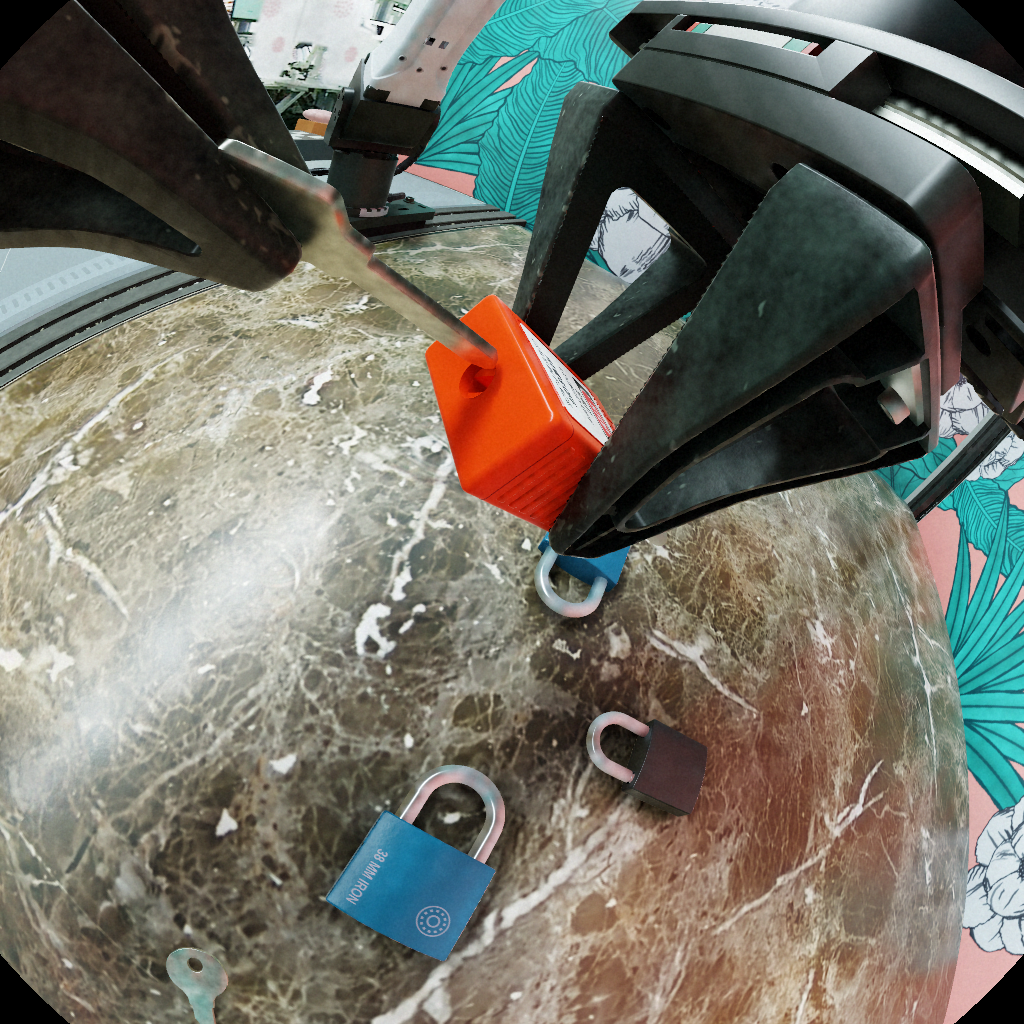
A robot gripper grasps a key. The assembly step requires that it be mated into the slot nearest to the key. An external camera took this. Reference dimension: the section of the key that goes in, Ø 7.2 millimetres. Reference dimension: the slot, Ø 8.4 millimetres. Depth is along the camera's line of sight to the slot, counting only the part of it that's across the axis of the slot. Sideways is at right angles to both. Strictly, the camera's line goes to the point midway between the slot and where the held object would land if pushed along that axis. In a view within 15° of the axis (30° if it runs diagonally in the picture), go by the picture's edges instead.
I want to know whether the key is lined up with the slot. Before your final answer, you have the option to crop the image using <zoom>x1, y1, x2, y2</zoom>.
<zoom>360, 240, 580, 460</zoom>
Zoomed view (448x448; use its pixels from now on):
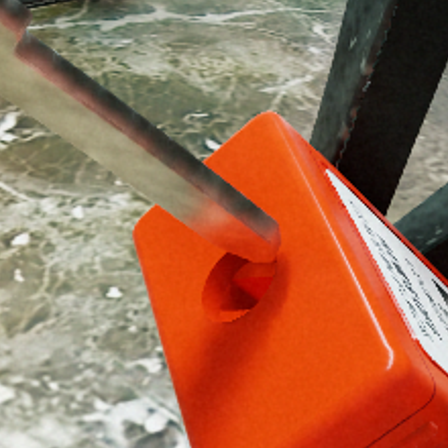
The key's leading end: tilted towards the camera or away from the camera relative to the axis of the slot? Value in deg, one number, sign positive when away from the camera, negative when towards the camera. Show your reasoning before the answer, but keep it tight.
If it were straight, the key would be seen about 53° from end-on
It's seen about 57° from end-on
Its rear end leans 57 - 53 = 4° away from the camera, so its leading end points towards the camera
=> -4
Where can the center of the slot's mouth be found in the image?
[238, 280]
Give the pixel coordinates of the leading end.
[268, 252]
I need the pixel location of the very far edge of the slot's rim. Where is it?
[216, 262]
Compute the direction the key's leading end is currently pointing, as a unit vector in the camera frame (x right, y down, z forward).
[0.63, 0.32, 0.71]
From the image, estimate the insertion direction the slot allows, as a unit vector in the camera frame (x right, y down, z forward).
[0.59, 0.28, 0.76]
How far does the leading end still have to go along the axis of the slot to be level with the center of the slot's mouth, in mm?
1.0 mm
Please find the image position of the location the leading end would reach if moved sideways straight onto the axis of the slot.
[231, 275]
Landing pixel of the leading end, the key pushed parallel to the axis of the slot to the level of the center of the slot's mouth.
[275, 257]
